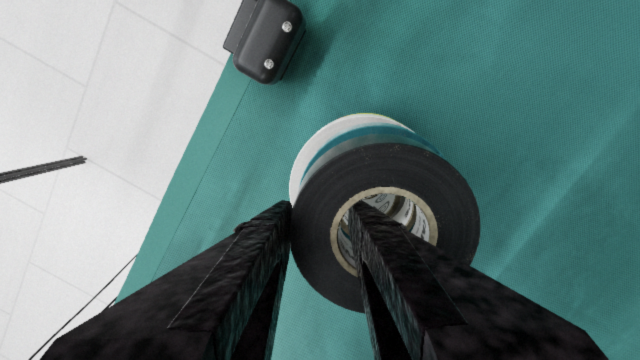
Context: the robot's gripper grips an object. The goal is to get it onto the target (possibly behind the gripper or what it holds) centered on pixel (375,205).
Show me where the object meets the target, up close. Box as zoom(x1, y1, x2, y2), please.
zoom(210, 30, 540, 360)
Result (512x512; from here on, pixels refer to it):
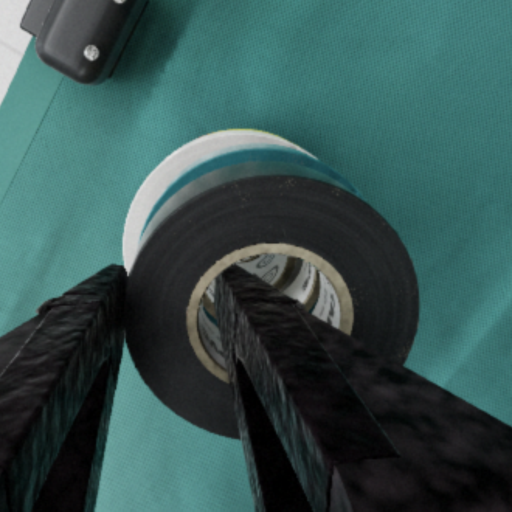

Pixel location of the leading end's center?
[258, 287]

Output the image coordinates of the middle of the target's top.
[257, 273]

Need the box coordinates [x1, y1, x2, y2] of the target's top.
[136, 148, 385, 384]

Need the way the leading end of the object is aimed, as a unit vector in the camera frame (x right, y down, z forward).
[0.05, -0.30, 0.95]

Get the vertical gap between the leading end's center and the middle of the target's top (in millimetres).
11.6

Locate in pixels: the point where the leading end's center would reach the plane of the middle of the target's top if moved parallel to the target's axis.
[255, 273]

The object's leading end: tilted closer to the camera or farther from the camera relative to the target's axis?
closer

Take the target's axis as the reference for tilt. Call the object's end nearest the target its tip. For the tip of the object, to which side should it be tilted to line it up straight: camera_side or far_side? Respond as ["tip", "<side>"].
["tip", "far_side"]

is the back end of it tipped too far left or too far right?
right

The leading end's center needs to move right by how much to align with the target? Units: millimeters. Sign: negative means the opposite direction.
0.5
